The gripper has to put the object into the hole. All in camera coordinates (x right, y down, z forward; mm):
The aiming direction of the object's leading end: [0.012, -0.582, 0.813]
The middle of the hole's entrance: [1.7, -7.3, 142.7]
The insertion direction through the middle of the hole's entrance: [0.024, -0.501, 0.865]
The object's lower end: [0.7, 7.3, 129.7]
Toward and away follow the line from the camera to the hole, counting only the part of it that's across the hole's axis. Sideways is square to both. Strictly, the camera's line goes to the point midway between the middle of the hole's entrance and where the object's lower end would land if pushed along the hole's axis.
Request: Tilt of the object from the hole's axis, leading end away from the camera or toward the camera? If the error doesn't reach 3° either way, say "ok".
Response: Toward
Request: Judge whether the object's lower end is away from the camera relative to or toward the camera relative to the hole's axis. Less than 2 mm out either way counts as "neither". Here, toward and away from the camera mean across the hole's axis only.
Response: Away
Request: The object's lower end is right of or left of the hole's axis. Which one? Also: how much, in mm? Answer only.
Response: 0 mm
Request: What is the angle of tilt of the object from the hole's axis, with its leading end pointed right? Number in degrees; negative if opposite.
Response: -1
